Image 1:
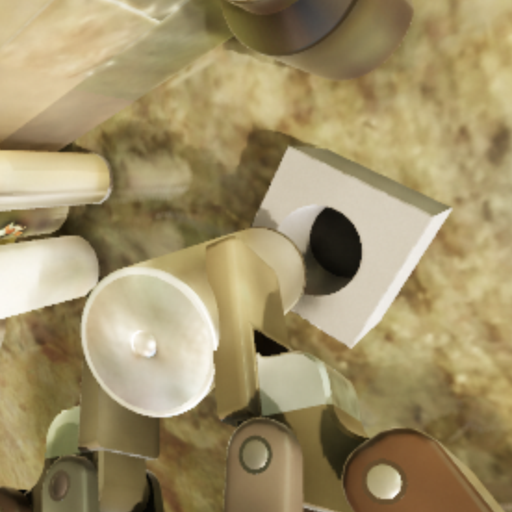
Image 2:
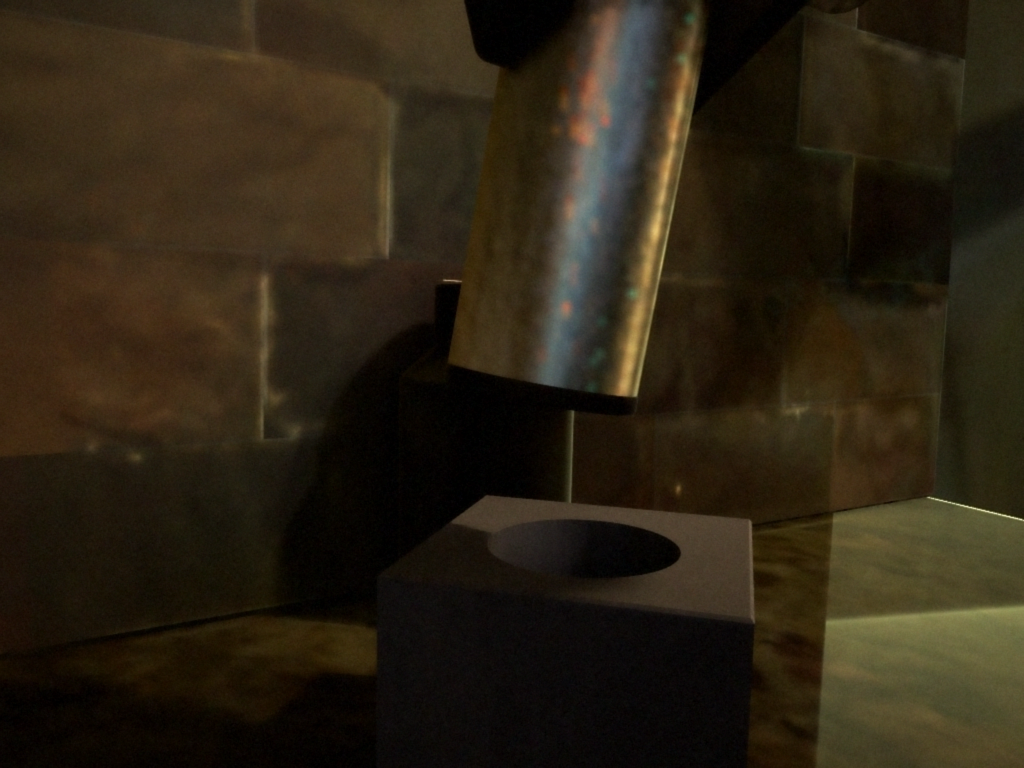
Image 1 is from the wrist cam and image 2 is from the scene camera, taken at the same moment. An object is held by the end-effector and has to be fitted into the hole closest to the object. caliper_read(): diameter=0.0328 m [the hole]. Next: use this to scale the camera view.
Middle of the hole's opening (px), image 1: [315, 251]
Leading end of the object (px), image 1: [259, 273]
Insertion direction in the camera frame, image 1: [0.57, -0.19, 0.80]
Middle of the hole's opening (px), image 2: [583, 545]
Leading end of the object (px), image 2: [539, 396]
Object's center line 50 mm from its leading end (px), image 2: [595, 81]
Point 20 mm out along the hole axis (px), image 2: [586, 429]
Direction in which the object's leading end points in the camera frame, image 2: [-0.17, 0.98, 0.07]
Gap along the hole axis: 26.1 mm
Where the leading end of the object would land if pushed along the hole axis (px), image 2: [534, 555]
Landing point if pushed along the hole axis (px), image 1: [289, 262]

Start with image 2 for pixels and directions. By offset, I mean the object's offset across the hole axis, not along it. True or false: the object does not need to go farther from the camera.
False

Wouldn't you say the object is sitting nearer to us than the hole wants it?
Yes

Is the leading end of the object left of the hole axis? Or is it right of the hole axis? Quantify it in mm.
Left, 8.0 mm

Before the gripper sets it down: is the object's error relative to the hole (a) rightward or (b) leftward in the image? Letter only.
b

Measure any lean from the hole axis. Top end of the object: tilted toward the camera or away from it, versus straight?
Away

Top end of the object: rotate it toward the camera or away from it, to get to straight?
Toward

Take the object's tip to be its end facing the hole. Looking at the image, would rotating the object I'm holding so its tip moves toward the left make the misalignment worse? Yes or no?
Yes
